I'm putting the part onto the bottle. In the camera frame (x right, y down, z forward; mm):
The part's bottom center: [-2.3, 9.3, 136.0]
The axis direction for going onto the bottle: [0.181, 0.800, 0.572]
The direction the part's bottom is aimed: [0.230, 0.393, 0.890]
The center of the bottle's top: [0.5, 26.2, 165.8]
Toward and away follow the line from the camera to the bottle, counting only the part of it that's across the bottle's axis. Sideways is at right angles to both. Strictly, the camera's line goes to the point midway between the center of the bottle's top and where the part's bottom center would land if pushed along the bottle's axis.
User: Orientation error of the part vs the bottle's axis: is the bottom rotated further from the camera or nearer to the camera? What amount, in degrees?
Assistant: 29 deg further
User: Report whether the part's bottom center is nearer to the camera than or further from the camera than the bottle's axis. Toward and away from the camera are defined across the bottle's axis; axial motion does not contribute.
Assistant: Nearer
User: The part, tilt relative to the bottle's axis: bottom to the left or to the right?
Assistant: Right
